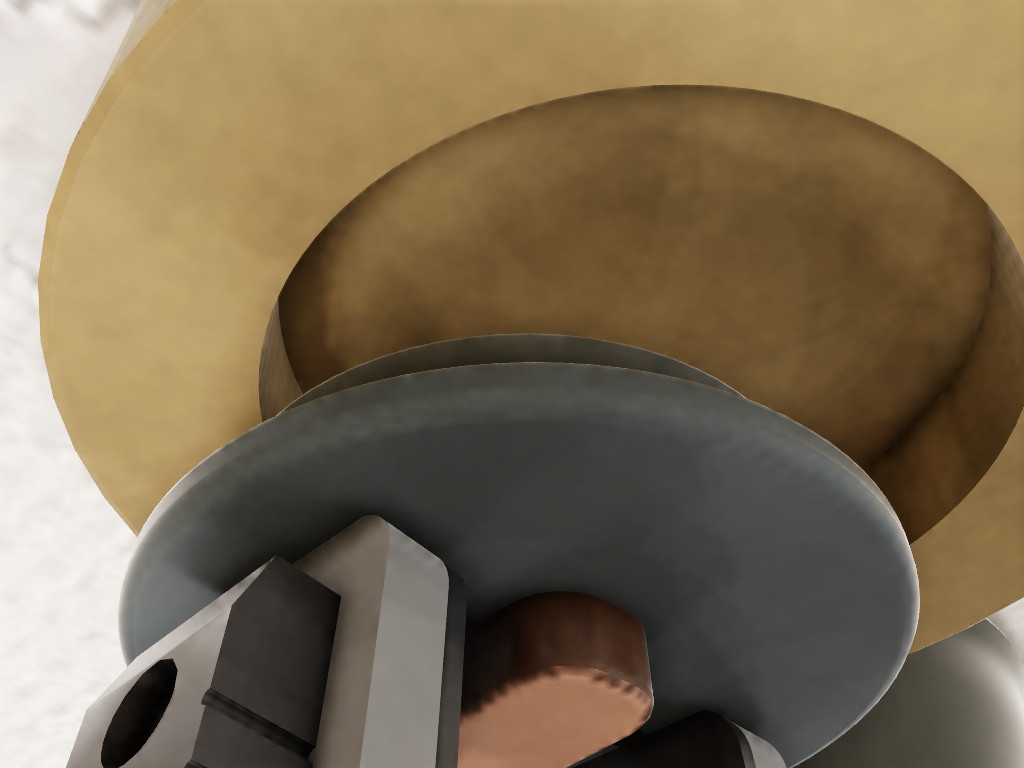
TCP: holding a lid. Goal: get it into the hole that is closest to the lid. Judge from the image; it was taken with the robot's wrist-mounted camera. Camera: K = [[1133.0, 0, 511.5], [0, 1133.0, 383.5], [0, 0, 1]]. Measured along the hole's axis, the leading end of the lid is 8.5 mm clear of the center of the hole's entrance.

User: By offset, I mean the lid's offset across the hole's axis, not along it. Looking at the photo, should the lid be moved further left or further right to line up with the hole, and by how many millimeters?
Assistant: Further right, 11 mm

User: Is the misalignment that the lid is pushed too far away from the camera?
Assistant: Yes

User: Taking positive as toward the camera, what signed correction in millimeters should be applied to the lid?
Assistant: +5 mm

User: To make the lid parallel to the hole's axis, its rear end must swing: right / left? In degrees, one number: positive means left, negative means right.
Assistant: 1

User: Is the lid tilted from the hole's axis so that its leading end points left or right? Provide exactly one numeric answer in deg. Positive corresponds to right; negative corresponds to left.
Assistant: -1

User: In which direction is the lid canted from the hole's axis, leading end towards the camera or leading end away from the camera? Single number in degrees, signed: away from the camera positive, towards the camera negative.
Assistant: -1

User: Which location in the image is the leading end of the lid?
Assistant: (516, 541)

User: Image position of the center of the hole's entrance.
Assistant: (640, 423)

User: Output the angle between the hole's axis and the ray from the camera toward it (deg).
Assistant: 47

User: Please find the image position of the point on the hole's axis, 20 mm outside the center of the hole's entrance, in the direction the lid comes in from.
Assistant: (664, 617)

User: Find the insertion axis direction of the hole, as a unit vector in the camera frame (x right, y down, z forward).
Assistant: [-0.01, -0.70, 0.71]

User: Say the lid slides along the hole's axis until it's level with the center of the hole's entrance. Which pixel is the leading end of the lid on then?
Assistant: (515, 466)

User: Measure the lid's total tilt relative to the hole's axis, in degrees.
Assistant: 1
